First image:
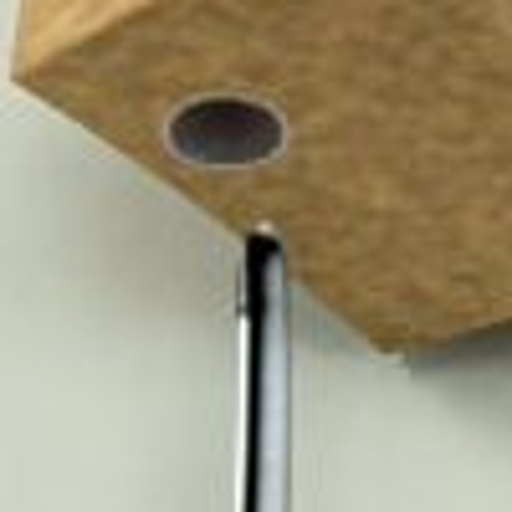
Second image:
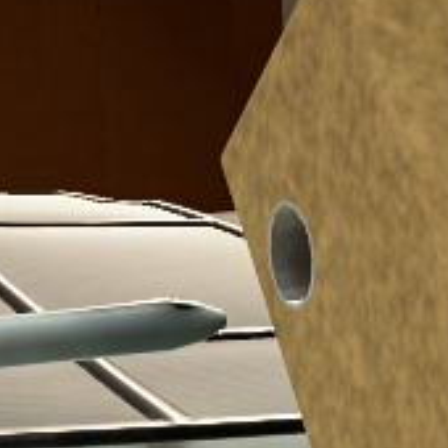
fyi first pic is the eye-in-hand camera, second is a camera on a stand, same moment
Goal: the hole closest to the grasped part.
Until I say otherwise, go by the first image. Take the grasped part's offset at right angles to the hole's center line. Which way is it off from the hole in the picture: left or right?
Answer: Right

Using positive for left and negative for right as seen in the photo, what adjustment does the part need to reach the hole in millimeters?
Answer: +3.3 mm

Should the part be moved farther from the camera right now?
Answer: No

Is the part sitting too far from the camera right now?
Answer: Yes

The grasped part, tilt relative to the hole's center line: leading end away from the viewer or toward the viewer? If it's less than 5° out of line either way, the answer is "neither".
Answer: neither
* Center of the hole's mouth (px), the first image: (226, 132)
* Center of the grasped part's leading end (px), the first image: (262, 225)
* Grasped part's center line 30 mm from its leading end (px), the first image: (256, 455)
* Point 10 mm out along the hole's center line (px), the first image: (226, 196)
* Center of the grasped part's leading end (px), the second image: (225, 319)
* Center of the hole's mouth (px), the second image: (290, 254)
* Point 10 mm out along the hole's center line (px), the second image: (201, 263)
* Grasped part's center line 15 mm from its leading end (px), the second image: (80, 333)
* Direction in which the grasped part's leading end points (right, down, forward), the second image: [0.86, -0.10, 0.51]
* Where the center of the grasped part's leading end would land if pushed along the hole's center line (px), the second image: (305, 310)
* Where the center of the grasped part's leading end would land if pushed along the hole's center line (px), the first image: (261, 167)
